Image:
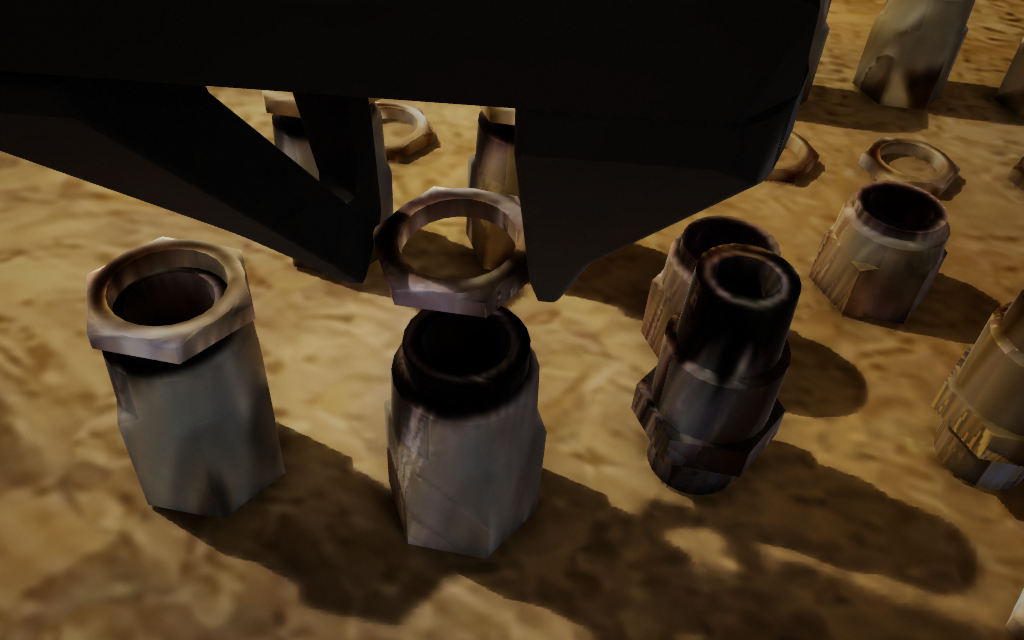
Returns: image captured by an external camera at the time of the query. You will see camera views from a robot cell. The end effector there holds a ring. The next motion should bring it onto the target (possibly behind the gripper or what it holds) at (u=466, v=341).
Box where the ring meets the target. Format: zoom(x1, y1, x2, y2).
zoom(260, 170, 600, 510)
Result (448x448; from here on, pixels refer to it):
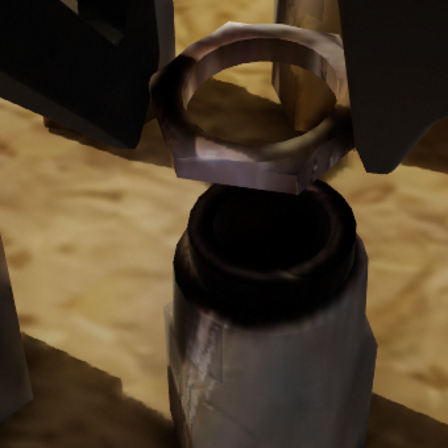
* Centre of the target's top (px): x=272, y=225
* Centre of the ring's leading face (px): x=262, y=112
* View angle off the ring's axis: 46.3°
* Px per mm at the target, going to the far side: 5.6
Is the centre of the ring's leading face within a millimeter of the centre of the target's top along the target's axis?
No
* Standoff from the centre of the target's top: 10.8 mm
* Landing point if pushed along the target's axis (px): x=261, y=176
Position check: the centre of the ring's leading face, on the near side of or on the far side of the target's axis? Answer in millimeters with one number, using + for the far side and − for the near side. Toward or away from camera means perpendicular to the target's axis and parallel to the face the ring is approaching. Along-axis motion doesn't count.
9.0
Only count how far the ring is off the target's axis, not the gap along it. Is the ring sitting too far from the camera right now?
Yes
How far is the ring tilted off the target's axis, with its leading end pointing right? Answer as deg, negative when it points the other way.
3.9
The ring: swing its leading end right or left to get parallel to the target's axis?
Left
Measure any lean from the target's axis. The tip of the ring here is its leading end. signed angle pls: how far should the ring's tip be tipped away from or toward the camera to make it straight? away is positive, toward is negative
-4.5°
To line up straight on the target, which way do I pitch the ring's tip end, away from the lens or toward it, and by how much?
Toward the lens, 4.5°
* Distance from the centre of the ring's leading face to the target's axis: 9.1 mm
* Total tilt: 6.0°
